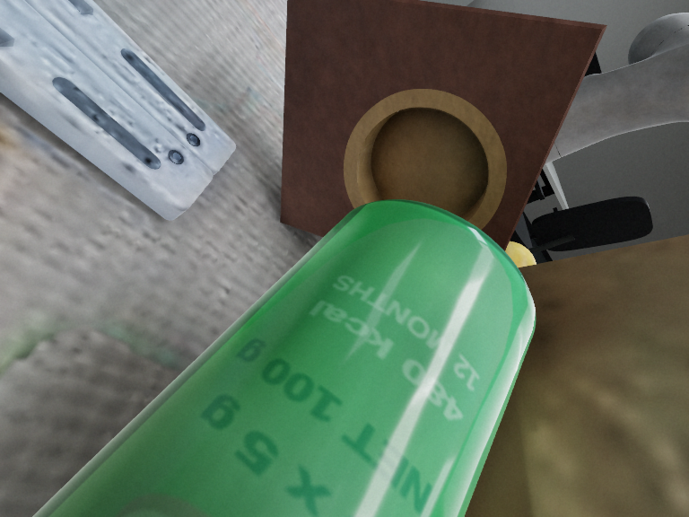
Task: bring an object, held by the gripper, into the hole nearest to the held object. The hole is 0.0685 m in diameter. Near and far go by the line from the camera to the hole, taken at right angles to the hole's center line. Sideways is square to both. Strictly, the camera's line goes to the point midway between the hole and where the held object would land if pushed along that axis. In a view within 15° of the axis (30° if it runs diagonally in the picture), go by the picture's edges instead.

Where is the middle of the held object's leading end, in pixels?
(424, 285)
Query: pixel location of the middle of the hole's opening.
(417, 178)
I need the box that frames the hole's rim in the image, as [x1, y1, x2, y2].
[357, 107, 488, 237]
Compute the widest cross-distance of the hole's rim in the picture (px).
133 px
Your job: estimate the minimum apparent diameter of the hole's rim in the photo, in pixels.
129 px
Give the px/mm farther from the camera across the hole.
1.9
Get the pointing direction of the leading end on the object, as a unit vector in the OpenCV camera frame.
[0.57, -0.61, 0.55]
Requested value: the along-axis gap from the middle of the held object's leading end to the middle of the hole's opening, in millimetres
83.1 mm
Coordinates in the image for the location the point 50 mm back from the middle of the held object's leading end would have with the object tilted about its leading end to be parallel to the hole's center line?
(370, 408)
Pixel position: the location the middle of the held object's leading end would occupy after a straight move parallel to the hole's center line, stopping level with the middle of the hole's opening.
(461, 199)
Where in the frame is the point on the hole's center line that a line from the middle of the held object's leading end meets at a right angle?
(358, 249)
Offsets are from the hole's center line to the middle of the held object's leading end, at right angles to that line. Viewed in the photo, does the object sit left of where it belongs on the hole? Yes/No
No
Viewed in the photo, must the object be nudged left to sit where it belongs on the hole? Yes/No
Yes
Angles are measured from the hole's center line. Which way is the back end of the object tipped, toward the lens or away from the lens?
Away from the lens
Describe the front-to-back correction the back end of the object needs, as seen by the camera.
Leaning toward the camera
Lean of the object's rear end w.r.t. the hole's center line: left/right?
Left
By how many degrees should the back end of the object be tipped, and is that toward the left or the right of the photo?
5°, toward the right.
